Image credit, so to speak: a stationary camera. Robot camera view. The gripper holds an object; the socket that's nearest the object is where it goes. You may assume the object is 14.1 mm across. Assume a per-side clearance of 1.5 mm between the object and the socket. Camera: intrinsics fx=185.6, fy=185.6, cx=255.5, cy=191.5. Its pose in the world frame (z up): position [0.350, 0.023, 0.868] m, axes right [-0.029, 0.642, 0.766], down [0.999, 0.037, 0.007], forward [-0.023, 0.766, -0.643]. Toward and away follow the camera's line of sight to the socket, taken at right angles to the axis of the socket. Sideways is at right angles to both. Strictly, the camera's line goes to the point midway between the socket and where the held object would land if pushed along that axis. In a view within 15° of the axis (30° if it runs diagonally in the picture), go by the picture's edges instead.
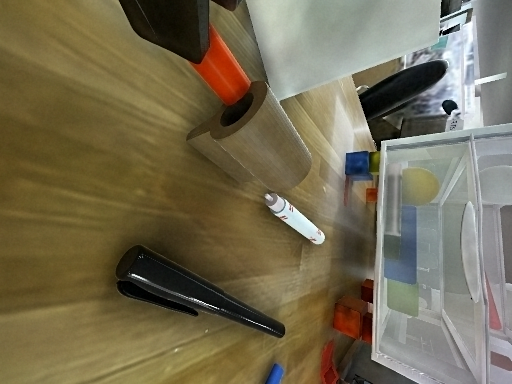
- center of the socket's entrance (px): (236, 109)
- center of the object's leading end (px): (237, 93)
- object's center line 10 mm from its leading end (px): (221, 72)
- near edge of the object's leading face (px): (242, 97)
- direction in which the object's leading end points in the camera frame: [0.57, 0.46, 0.68]
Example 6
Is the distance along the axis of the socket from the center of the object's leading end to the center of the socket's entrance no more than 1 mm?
yes
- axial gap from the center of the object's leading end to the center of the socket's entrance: 0.1 mm
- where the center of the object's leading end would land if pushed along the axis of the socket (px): (237, 93)
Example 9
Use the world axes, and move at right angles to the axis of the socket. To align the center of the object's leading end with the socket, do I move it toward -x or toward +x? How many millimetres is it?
+x, 9.7 mm
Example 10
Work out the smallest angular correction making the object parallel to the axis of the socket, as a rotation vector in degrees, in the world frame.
[0, 0, 0]
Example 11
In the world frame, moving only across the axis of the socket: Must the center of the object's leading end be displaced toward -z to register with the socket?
no
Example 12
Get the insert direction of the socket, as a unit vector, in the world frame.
[0.42, 0.91, 0.00]
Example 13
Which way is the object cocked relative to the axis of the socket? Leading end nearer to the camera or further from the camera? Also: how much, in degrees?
0°
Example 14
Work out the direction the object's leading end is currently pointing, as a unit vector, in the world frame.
[0.43, 0.90, 0.00]
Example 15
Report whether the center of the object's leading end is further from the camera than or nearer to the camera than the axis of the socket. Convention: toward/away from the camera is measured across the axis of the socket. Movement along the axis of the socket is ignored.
further
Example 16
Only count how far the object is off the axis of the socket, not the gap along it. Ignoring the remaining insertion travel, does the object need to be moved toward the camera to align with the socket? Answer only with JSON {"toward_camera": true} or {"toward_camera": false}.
{"toward_camera": true}
